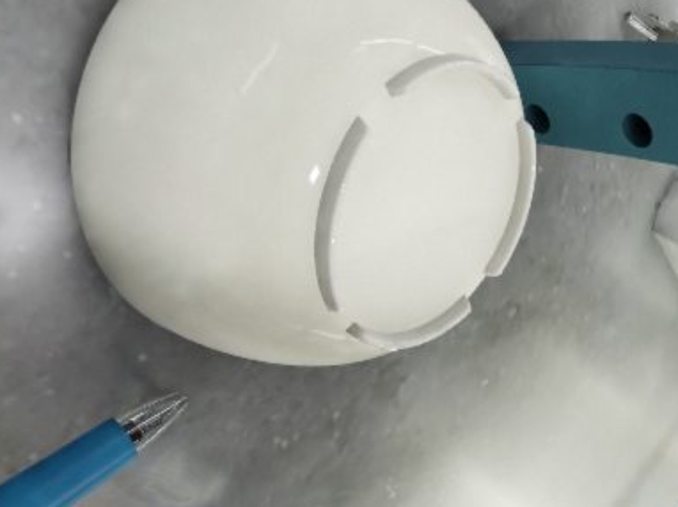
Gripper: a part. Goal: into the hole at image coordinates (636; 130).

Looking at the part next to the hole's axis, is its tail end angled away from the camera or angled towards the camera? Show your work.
If it were straight, the part would be seen about 82° from end-on
It's seen about 74° from end-on
Its tail end leans 82 - 74 = 8° towards the camera, so its leading end points away from the camera
Final answer: towards
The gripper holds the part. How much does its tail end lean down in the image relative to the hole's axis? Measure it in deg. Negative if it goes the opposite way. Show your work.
Leading end at (182, 398)
30 mm back along its center line: (60, 480)
If it were straight, that would be at (62, 483)
The difference has a component of 3.2 px up in the image
At about 4.99 px/mm, that's 3.2 / 4.99 = 0.6 mm
Its tail end leans asin(0.6 / 30) = 1° that way, so its leading end points down in the image
Final answer: -1
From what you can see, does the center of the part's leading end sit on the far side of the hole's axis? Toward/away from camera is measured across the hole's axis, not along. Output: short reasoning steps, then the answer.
Leading end at (182, 398), hole at (636, 130)
Gap along the axis ≈ 153.0 mm
Pushed straight in, it lands at (611, 86)
Its miss has a component of 5.7 px towards the camera
Scale that way ≈ 2.43 px/mm
Offset = 5.7 / 2.43 = 2.3 mm
Final answer: no
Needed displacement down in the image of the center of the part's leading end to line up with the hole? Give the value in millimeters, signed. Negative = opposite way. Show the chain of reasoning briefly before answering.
Leading end at (182, 398), hole at (636, 130)
Gap along the axis ≈ 153.0 mm
Pushed straight in, it lands at (611, 86)
Its miss has a component of 50.1 px up in the image
Scale that way ≈ 3.6 px/mm
Offset = 50.1 / 3.6 = 13.9 mm
Final answer: 13.9
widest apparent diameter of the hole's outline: 38 px
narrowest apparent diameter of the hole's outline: 26 px
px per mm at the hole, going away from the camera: 2.4
